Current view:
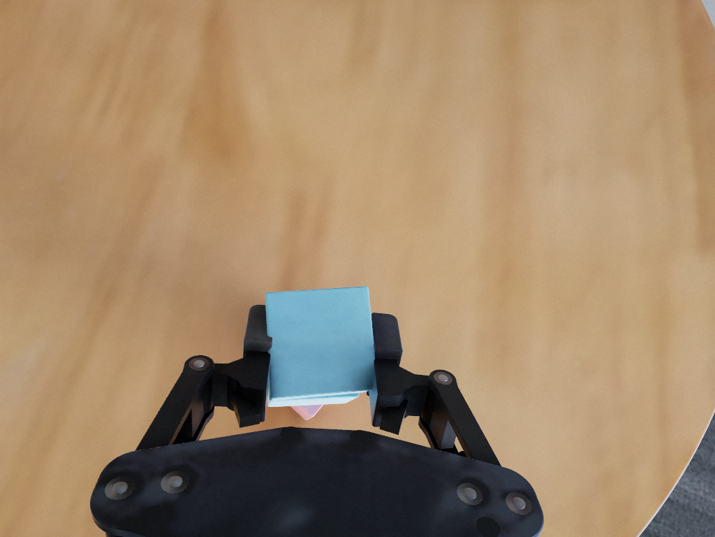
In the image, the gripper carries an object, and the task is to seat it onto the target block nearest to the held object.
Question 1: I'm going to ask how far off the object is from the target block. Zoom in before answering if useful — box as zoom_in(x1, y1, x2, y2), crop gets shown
zoom_in(230, 290, 380, 440)
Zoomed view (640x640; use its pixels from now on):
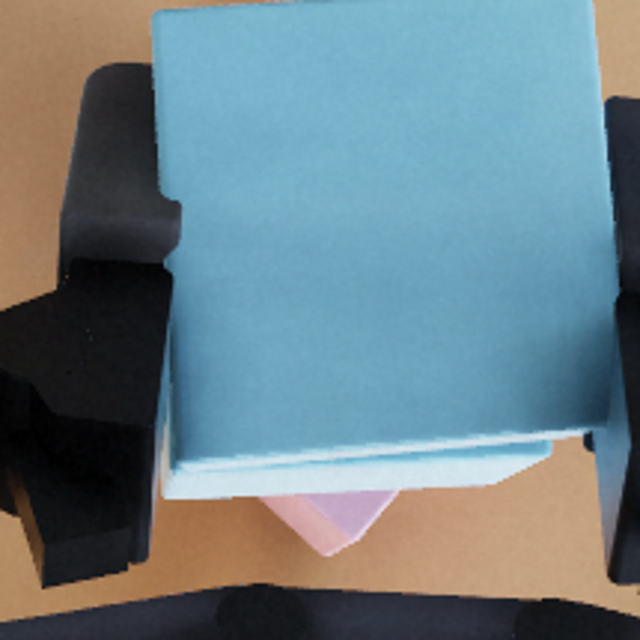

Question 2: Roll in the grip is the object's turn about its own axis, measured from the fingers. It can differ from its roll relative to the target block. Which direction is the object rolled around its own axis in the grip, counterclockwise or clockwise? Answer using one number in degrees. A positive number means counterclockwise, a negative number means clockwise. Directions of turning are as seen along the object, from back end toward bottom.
8

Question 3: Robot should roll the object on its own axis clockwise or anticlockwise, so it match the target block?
clockwise

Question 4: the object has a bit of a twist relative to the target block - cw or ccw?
ccw

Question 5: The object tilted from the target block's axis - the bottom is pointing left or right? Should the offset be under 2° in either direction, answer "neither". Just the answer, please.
right

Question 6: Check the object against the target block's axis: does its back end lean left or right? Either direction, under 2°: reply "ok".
left

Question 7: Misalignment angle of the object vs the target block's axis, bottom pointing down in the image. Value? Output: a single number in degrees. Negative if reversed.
-4

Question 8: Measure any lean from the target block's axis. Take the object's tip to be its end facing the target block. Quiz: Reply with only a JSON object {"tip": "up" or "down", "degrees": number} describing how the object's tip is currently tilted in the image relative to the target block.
{"tip": "up", "degrees": 4}

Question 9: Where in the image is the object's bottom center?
[365, 258]

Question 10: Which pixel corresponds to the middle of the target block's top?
[357, 271]

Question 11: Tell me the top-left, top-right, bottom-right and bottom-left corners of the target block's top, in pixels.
[162, 89], [533, 81], [555, 457], [169, 476]

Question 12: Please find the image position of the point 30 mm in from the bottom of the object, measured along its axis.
[390, 215]

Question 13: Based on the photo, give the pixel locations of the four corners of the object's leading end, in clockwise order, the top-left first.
[160, 81], [538, 55], [572, 437], [181, 472]

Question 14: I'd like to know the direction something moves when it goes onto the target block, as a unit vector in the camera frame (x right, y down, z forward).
[-0.17, 0.29, 0.94]

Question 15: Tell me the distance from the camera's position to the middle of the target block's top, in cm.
20.1 cm

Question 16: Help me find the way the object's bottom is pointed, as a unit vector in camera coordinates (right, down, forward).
[-0.13, 0.23, 0.96]

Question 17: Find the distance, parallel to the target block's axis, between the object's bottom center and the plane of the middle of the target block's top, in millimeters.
Can't tell exactly from nearly end-on: about 0 to 8 mm. A look from the side would help.

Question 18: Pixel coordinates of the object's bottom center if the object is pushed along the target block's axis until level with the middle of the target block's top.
[359, 267]
